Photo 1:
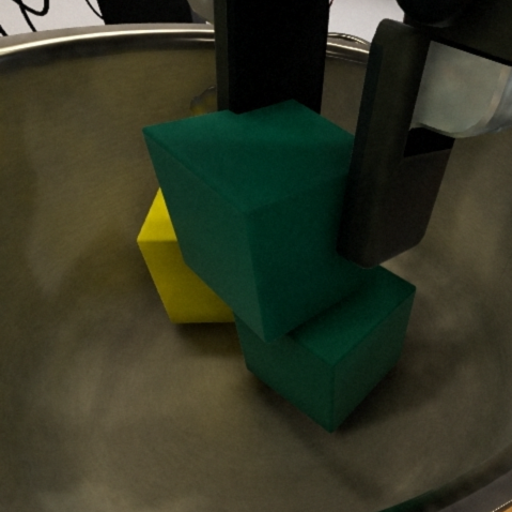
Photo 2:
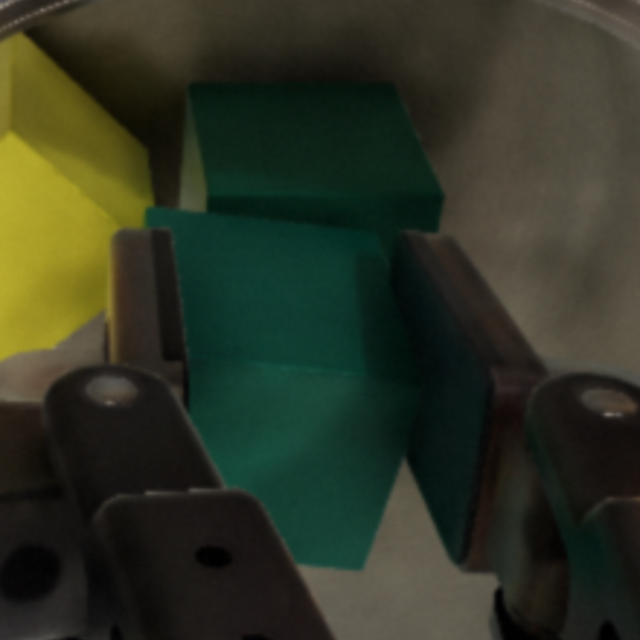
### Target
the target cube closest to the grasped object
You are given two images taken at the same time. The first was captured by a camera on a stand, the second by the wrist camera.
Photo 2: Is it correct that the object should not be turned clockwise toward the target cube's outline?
Yes
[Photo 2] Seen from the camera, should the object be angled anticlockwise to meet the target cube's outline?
Yes
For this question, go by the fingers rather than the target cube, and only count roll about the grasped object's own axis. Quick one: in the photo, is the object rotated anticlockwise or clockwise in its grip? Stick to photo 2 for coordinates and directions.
It's rotated clockwise in its grip.
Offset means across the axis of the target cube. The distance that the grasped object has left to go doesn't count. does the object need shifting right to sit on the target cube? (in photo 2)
yes
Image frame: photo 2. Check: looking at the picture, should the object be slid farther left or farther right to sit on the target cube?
Farther right
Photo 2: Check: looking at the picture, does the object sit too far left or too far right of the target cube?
Too far left
